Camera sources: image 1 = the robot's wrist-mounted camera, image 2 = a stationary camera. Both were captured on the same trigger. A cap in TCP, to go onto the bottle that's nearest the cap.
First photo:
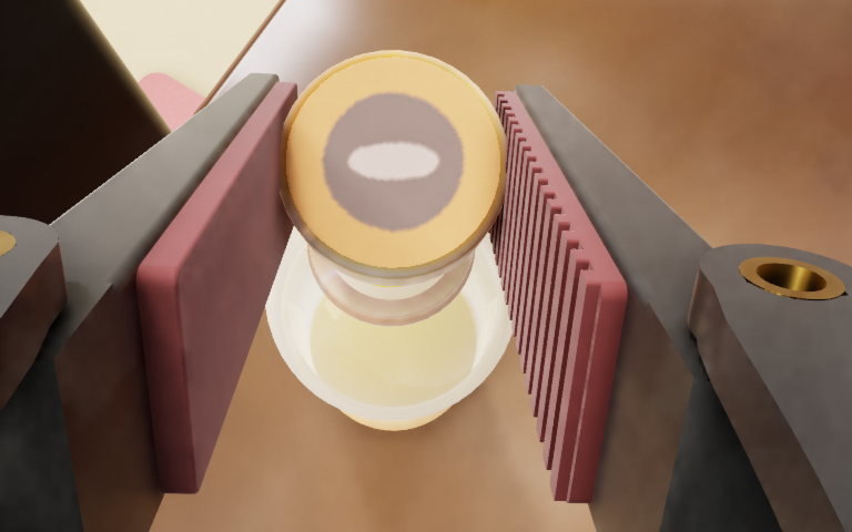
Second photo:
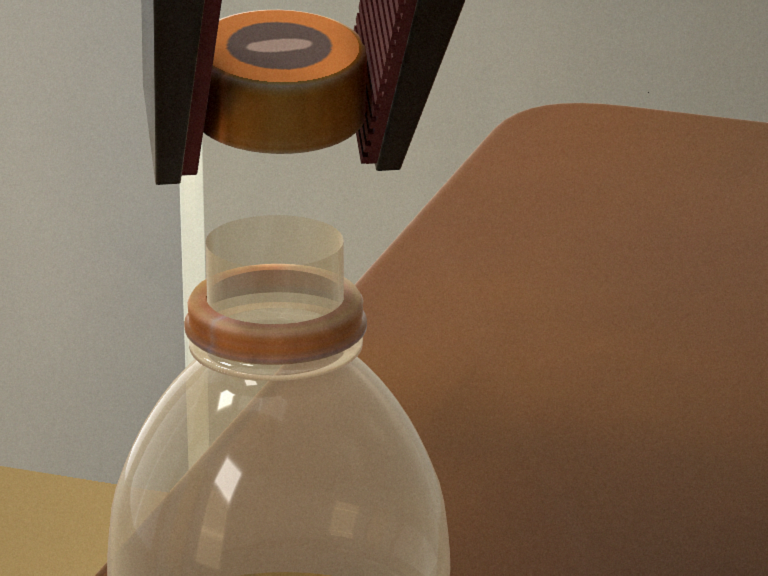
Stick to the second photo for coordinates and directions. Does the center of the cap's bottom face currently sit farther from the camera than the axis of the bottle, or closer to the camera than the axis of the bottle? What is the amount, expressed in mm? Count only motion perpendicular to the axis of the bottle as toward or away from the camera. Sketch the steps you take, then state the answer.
The second photo: bottom at (278, 111), bottle at (275, 296)
The first photo: bottom at (393, 180), bottle at (391, 235)
Let g be the gap along the axis, d the offset away from the second photo's camera, and s the offset to the right in the second photo
s ≈ 0.8 mm
In the second photo it looks 33.9 mm out along the axis: 0.92 g + 0.4 d = 33.9
In the first photo it looks 8.4 mm out along the axis: 0.27 g + 0.94 d - 0.2 s = 8.4
Solving: g = 37.6 mm, d = -1.7 mm
Answer: closer, 1.7 mm
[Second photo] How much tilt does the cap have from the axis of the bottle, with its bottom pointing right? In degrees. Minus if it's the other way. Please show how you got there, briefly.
Bottom at (278, 111)
10 mm back along its center line: (279, 63)
If it were straight, that would be at (277, 60)
The difference has a component of 1.5 px right
At about 5.48 px/mm, that's 1.5 / 5.48 = 0.3 mm
Its tail end leans asin(0.3 / 10) = 2° that way, so its bottom points left
Answer: -2
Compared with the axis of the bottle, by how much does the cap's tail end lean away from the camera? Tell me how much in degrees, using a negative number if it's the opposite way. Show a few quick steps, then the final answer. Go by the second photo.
Bottom at (278, 111)
10 mm back along its center line: (279, 63)
If it were straight, that would be at (277, 60)
The difference has a component of 2.6 px closer to the camera
At about 1.74 px/mm, that's 2.6 / 1.74 = 1.5 mm
Its tail end leans asin(1.5 / 10) = 9° that way, so its bottom points farther from the camera
Answer: -9
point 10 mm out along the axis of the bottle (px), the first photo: (391, 221)
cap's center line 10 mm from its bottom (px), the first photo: (393, 166)
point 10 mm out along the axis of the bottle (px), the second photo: (274, 247)
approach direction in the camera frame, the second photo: [0.00, 0.92, 0.39]
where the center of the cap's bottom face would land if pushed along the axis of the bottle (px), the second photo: (280, 299)
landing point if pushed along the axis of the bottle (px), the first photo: (394, 244)
